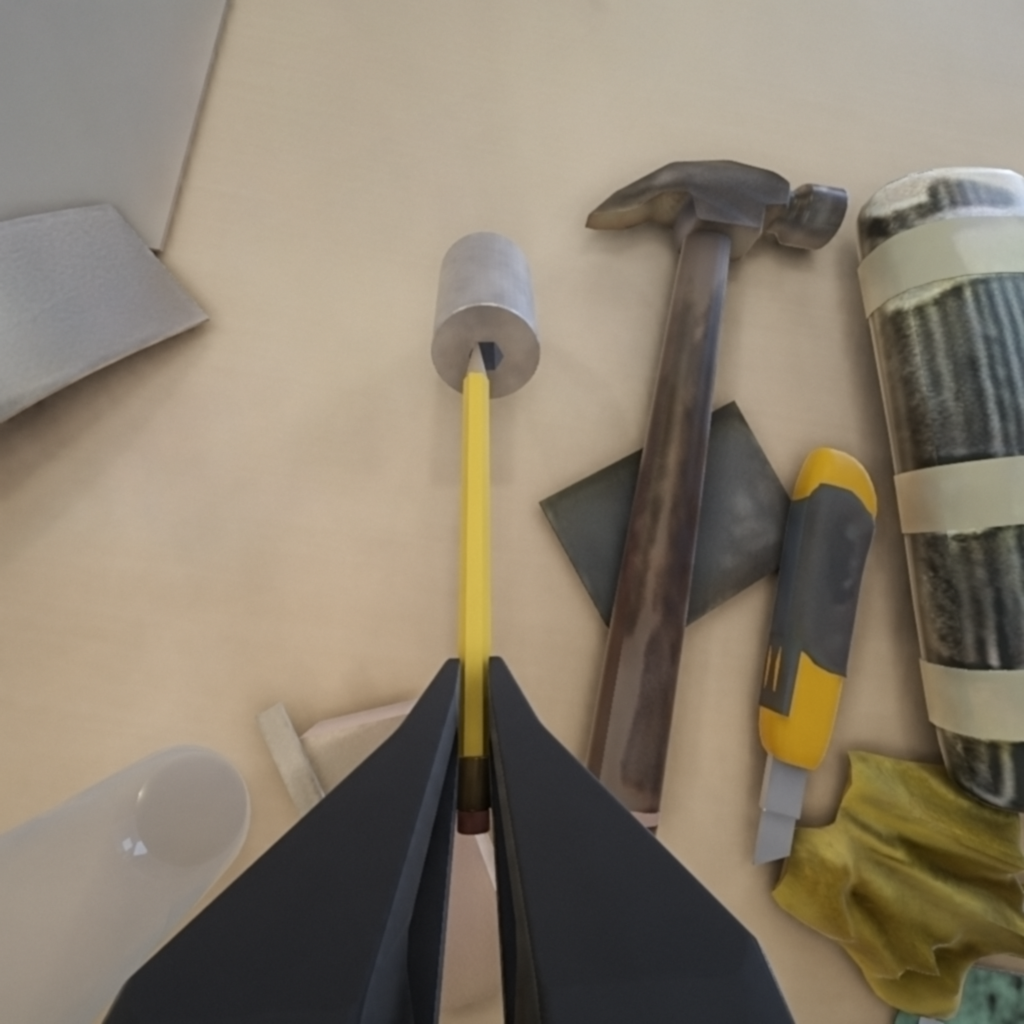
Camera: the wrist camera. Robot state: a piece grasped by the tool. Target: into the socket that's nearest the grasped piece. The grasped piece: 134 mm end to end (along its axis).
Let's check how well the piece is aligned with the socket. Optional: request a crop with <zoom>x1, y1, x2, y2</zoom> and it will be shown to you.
<zoom>410, 290, 560, 440</zoom>
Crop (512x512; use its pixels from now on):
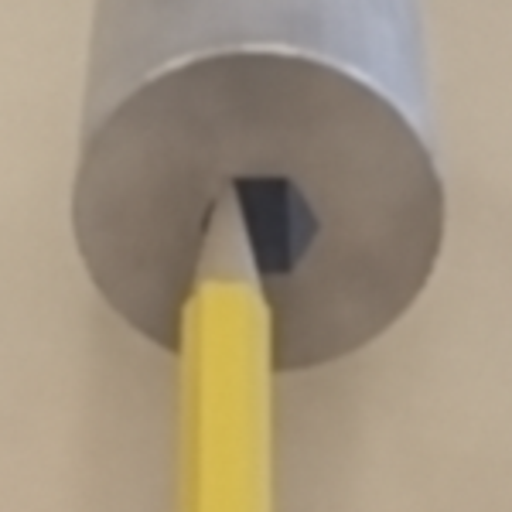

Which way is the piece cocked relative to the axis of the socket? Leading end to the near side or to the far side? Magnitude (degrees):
13° to the near side

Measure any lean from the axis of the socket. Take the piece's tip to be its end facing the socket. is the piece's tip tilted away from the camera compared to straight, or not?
no

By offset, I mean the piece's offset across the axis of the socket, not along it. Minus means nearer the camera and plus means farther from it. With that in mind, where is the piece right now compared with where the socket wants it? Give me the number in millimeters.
-7 mm

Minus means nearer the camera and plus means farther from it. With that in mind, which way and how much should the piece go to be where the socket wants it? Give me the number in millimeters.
+7 mm

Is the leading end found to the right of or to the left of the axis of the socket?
left

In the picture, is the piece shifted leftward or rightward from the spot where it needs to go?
It's shifted leftward.
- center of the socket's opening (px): (260, 226)
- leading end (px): (226, 175)
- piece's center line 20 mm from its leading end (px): (225, 342)
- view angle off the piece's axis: 45°
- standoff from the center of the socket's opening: 2 mm
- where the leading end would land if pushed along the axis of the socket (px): (227, 162)
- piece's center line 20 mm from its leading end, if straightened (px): (225, 305)
